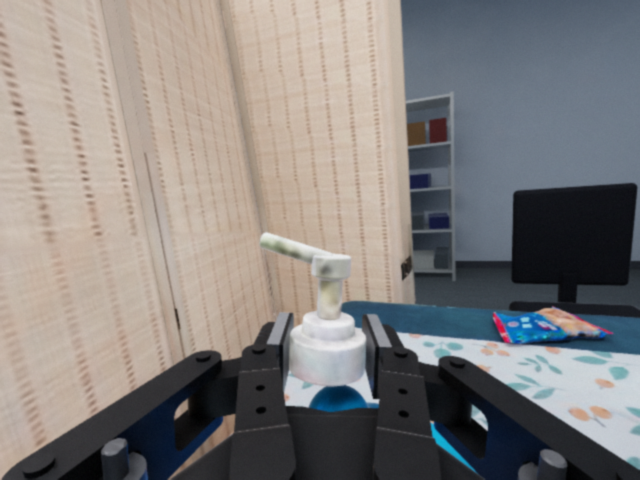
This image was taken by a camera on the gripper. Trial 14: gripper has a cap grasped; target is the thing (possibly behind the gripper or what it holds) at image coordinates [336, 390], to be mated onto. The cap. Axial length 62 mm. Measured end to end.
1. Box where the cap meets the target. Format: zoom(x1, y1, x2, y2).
zoom(280, 250, 450, 420)
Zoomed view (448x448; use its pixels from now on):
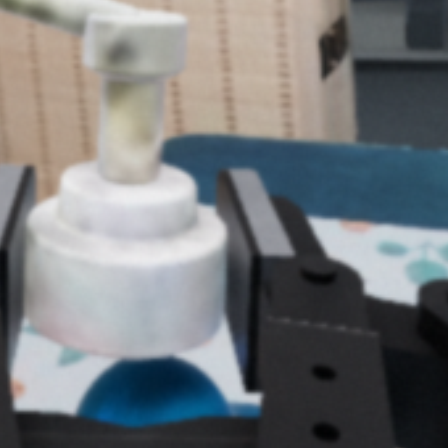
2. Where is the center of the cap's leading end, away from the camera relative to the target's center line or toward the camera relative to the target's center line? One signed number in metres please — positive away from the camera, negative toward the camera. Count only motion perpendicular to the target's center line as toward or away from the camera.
0.0058
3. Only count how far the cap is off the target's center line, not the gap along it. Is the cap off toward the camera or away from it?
away
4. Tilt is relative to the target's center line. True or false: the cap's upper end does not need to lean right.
true
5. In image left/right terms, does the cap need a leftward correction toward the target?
No
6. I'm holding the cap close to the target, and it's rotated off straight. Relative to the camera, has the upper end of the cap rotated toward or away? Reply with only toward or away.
away
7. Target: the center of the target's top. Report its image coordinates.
[148, 370]
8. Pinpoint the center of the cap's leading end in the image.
[122, 309]
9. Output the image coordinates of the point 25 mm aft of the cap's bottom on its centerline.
[129, 172]
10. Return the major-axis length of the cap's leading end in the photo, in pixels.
203 px
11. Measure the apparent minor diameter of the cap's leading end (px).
94 px
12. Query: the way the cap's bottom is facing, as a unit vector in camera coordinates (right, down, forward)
[-0.05, 1.00, 0.06]
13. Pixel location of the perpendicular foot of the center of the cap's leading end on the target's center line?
[144, 326]
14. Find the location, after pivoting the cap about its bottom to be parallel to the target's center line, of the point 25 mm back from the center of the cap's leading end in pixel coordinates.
[110, 178]
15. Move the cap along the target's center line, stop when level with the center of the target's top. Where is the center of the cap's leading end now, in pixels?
[126, 351]
